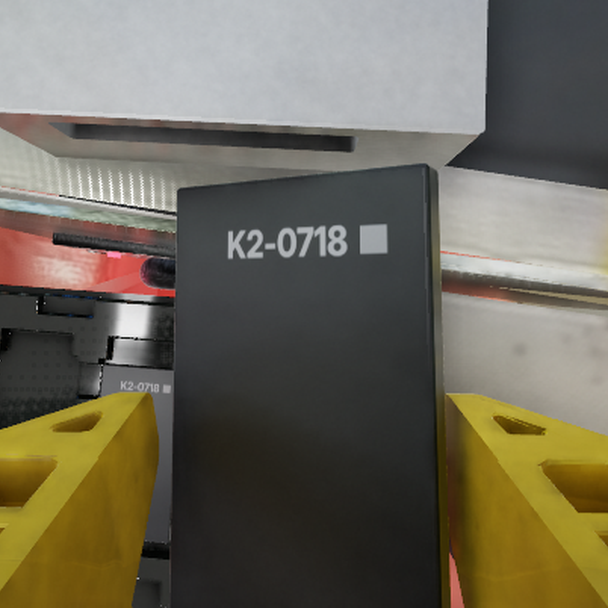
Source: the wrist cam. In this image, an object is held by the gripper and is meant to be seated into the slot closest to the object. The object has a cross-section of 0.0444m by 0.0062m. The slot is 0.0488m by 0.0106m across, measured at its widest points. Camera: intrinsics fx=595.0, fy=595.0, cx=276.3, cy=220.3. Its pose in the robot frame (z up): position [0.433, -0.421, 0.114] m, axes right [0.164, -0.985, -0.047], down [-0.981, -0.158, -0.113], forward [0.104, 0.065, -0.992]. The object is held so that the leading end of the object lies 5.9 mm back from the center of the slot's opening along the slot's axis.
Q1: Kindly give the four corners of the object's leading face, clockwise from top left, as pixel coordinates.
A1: (175, 187), (428, 161), (439, 169), (196, 192)
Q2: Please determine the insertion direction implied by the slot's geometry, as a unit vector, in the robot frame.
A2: [0.99, 0.10, 0.00]
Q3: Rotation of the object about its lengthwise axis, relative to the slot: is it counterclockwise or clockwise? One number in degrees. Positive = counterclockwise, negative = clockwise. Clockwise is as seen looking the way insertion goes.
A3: +27
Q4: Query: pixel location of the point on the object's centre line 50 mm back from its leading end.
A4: (297, 503)
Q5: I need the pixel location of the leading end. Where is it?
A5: (296, 178)
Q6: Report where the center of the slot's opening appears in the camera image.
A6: (205, 137)
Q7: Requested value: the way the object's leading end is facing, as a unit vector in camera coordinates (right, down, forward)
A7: [0.00, -0.99, 0.11]
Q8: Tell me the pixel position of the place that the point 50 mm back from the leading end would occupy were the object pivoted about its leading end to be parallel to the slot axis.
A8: (277, 502)
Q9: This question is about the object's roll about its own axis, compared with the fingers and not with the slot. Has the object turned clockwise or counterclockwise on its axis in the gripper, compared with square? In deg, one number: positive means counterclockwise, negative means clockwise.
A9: +28
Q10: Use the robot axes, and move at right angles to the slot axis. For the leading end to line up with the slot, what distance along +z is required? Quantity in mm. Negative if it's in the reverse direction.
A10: +0.6
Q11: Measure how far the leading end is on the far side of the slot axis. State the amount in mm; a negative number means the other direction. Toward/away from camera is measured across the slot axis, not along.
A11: -1.0
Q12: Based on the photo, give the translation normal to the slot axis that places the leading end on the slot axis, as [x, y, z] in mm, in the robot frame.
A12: [-1.6, 14.9, 0.6]
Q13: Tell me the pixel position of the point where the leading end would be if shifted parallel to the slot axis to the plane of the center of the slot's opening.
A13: (298, 143)
